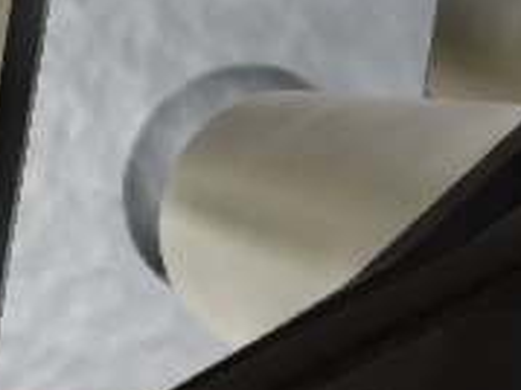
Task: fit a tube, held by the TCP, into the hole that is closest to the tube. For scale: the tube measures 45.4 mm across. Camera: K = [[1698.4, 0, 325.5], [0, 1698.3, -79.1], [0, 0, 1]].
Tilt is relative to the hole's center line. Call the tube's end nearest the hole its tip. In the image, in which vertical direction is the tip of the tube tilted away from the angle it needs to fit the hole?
Down
